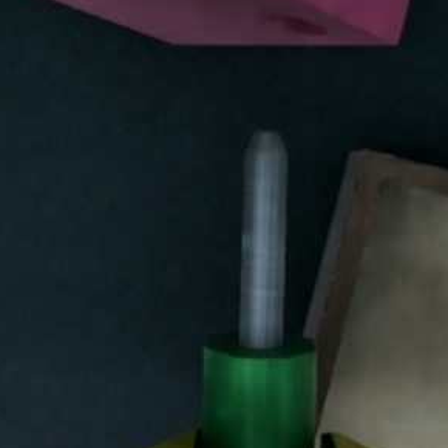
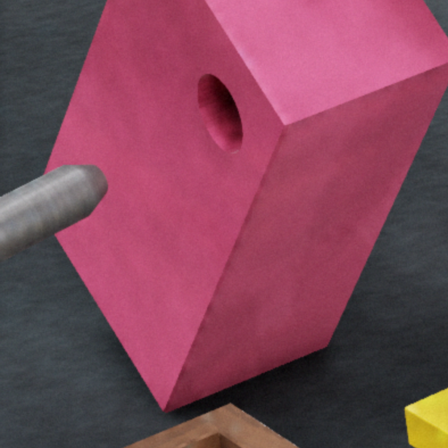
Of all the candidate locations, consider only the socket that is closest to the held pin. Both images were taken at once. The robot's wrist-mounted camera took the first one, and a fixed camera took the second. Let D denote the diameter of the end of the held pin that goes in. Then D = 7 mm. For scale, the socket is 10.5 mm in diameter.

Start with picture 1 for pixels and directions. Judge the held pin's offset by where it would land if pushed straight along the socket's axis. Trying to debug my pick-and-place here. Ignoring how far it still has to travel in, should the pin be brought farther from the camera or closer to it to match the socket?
Closer
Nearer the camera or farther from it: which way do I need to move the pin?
Nearer the camera.
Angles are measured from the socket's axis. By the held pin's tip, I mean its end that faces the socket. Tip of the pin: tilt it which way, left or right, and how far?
13° to the right
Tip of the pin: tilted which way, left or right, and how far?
13° to the left
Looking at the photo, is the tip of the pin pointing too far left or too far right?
It's pointing too far left.
